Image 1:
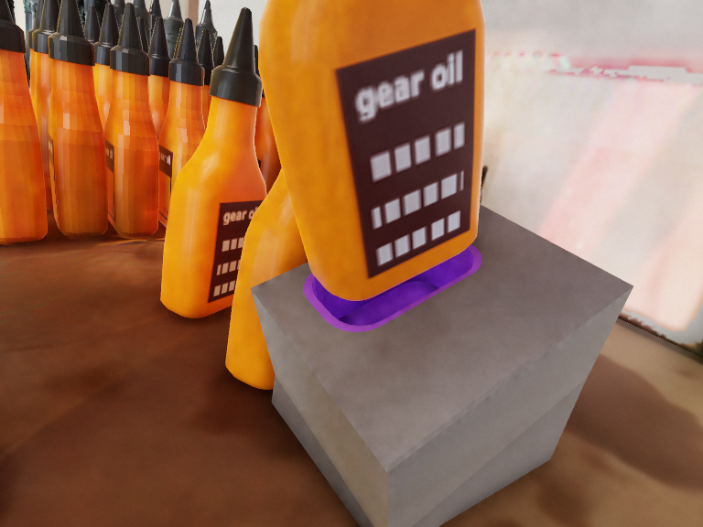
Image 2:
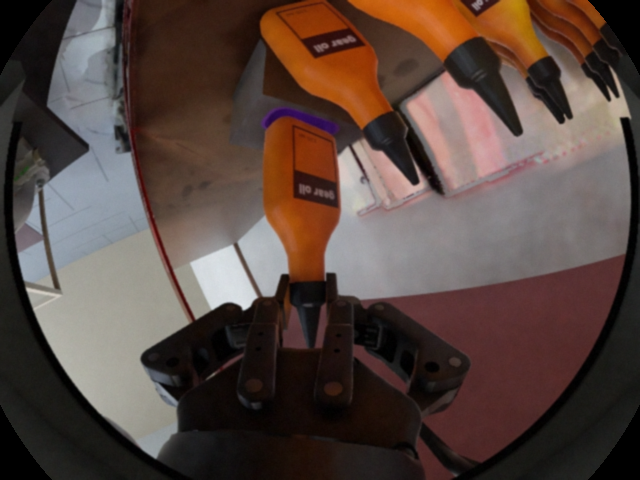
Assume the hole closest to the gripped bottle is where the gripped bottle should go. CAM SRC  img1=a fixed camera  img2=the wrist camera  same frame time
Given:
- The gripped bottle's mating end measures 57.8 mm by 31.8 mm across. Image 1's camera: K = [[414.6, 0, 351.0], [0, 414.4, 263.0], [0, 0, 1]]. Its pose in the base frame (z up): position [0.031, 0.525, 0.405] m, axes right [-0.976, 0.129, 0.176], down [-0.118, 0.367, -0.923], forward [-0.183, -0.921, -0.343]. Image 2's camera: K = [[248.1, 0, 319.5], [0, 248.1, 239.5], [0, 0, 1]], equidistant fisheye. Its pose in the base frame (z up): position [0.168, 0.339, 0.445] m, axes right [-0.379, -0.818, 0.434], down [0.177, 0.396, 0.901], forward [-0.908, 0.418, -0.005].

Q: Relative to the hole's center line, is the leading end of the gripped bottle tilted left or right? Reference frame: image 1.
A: Right

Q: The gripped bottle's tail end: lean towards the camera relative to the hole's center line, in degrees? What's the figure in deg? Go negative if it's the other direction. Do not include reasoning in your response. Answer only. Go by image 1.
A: -1

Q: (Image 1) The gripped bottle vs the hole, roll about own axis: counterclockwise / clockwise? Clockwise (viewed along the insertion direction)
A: Clockwise
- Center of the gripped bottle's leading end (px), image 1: (395, 255)
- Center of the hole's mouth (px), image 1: (394, 270)
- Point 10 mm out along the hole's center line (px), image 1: (395, 247)
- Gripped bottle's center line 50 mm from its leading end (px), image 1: (380, 108)
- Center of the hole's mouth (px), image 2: (301, 126)
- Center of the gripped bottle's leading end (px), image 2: (301, 133)
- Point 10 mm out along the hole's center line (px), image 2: (301, 136)
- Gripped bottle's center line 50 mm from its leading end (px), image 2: (303, 189)
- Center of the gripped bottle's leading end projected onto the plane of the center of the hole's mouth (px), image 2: (300, 126)
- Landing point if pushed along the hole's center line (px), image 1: (394, 271)
